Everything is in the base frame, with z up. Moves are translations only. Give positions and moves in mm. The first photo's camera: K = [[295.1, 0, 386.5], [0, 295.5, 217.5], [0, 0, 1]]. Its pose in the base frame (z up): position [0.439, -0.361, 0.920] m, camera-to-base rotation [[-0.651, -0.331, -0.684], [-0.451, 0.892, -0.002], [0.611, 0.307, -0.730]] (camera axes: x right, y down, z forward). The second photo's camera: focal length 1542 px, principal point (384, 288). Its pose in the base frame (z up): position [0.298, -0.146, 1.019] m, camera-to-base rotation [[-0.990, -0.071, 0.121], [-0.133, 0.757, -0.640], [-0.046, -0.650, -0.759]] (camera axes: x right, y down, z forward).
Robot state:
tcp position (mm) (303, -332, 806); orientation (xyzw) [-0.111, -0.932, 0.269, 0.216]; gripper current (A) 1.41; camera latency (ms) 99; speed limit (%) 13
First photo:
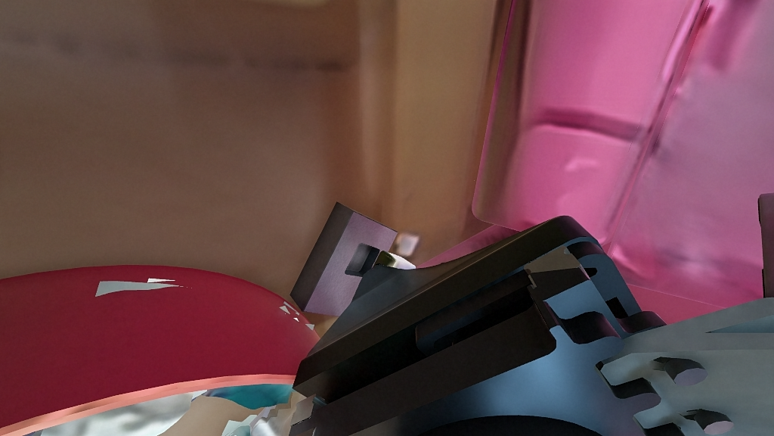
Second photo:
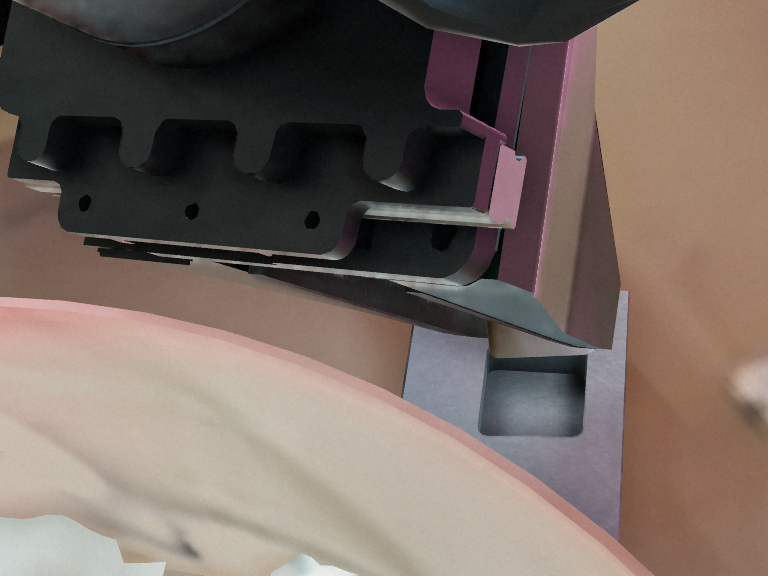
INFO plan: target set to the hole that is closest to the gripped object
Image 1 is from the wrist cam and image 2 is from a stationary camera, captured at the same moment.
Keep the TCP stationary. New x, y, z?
(303, -332, 806)
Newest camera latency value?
99 ms
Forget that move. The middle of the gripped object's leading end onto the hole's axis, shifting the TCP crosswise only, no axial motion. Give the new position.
(304, -328, 806)
